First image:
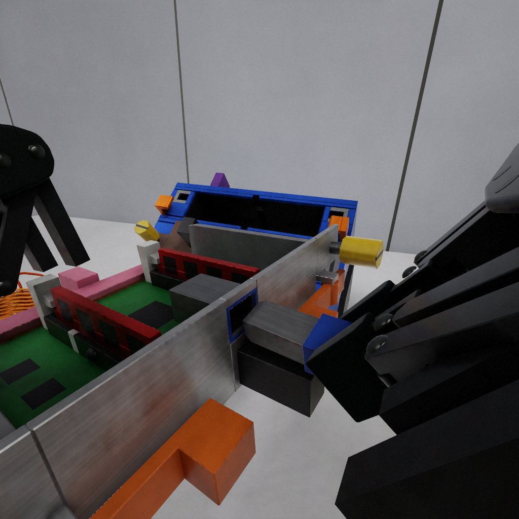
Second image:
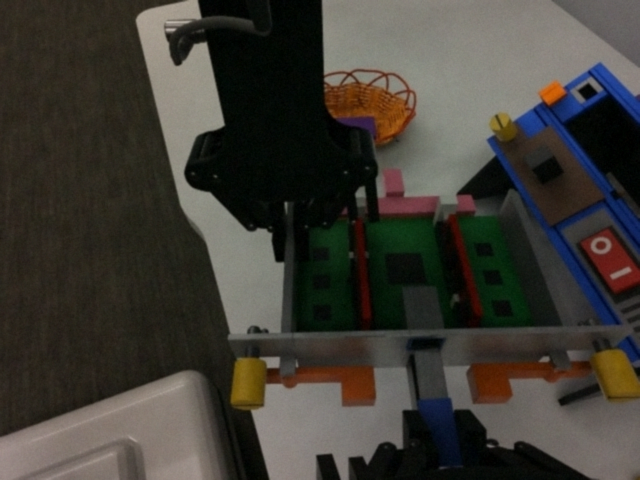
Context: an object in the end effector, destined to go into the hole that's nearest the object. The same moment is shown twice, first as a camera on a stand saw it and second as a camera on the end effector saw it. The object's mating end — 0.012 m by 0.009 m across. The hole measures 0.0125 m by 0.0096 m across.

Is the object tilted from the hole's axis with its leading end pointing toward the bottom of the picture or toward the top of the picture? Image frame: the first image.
up
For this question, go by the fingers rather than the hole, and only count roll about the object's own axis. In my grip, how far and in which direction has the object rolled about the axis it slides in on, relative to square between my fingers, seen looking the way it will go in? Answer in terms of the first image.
13.6° counterclockwise
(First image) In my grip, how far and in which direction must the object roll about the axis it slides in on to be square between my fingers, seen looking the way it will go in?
13.6° clockwise
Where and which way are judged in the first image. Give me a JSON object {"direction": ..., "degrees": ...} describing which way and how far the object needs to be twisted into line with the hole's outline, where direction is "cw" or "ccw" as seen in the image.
{"direction": "cw", "degrees": 13.2}
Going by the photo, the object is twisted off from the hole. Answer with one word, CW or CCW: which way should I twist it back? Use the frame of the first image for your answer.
CW
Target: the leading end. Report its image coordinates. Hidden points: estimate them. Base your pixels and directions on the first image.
[252, 318]
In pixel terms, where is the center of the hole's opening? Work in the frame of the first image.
[244, 314]
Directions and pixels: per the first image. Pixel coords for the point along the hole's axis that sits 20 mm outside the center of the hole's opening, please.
[295, 331]
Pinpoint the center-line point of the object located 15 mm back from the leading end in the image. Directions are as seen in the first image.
[290, 332]
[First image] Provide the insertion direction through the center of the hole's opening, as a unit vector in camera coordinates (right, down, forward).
[-0.83, -0.17, 0.54]
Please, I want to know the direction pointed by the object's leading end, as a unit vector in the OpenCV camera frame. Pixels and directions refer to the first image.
[-0.82, -0.21, 0.53]
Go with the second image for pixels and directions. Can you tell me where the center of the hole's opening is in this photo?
[425, 344]
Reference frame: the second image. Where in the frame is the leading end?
[426, 351]
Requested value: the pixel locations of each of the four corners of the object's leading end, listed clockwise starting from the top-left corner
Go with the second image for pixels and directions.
[414, 349], [438, 347], [439, 353], [415, 355]
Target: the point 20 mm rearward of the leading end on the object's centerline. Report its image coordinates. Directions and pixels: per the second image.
[433, 395]
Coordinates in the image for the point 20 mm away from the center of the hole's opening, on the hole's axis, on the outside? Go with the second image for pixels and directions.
[432, 386]
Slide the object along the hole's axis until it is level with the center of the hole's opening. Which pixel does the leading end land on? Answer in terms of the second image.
[425, 344]
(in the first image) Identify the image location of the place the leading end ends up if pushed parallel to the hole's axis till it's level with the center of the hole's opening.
[244, 315]
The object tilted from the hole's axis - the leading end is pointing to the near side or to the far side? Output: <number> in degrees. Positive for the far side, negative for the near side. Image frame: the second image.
-2.3
